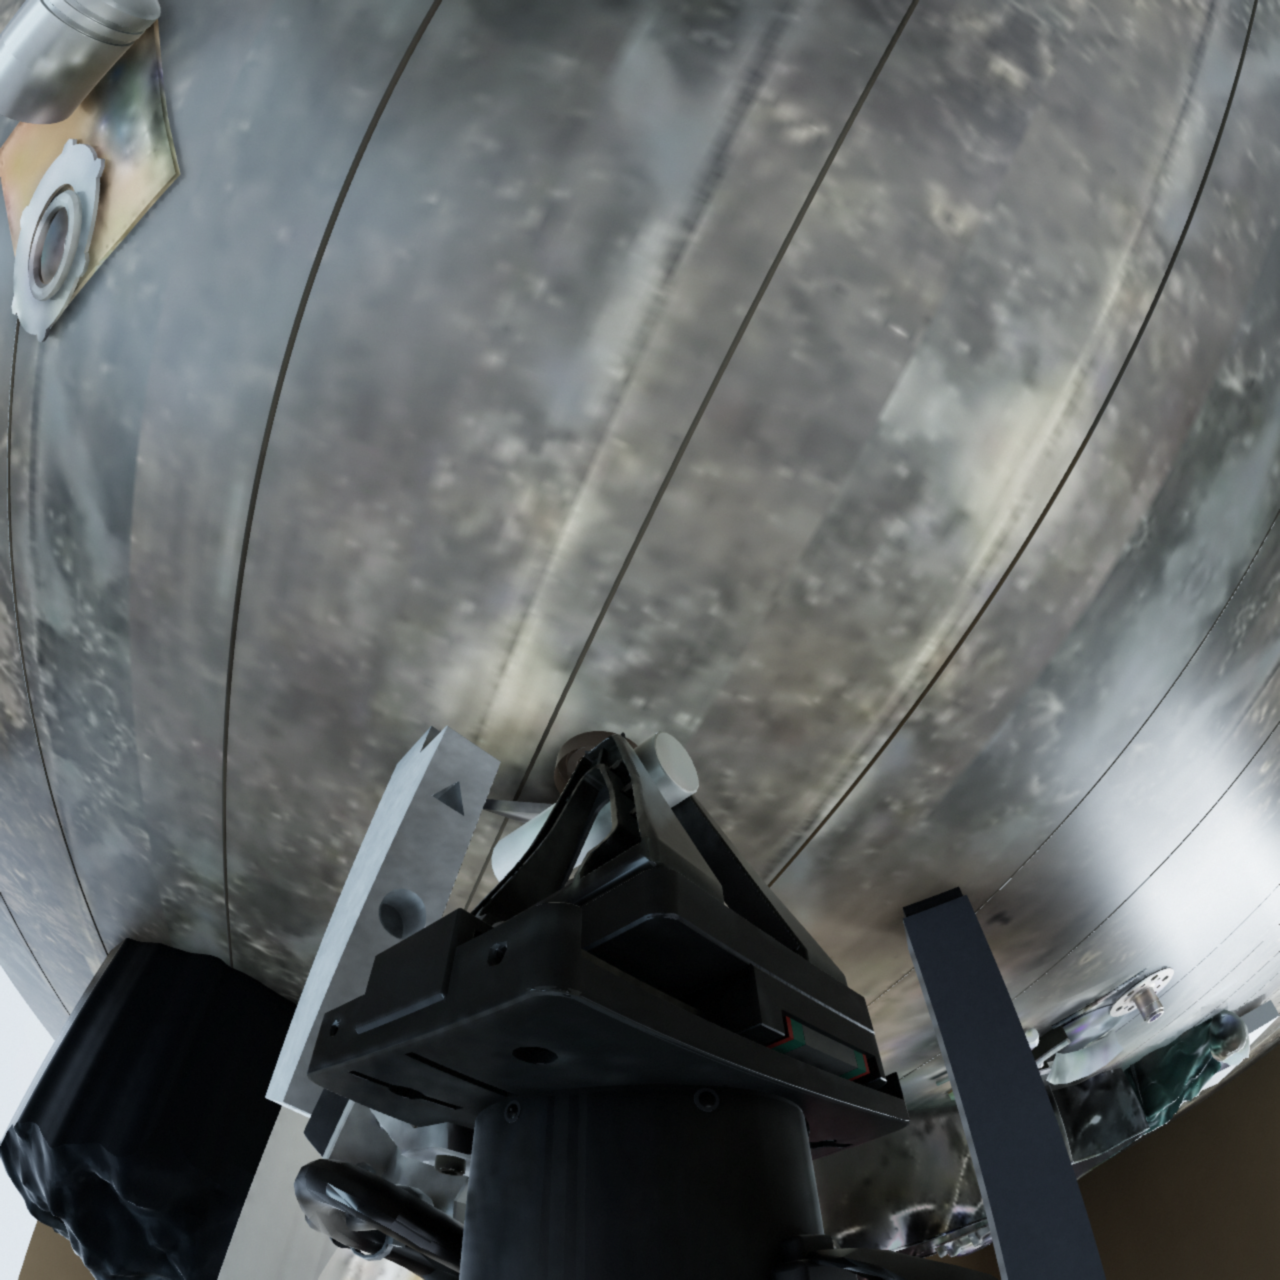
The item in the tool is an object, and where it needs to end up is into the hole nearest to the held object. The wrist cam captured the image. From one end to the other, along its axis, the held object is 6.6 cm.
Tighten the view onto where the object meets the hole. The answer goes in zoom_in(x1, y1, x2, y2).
zoom_in(290, 680, 710, 1100)
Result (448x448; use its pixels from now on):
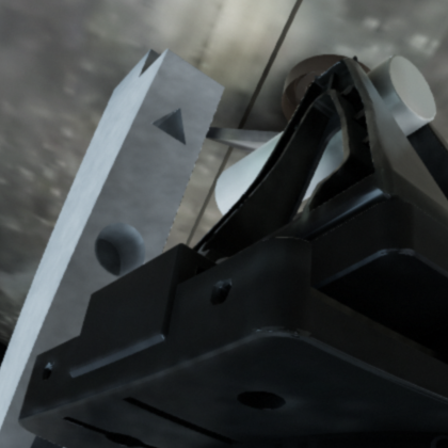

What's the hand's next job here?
Swing the object's rear end 9° left and 9° down in the image, pivoting on its leading end. Shift the object 5.8 mm left and 1.3 mm up in the image. Then guide it straight in.
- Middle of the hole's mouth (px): [120, 249]
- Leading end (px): [239, 199]
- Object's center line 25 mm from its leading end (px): [299, 163]
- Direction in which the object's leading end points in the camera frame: [-0.75, 0.57, 0.33]
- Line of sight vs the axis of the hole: 26°
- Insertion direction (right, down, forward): [-0.65, 0.54, 0.54]
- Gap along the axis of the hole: 78.9 mm
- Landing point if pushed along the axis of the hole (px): [134, 256]
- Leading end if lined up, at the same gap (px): [222, 189]
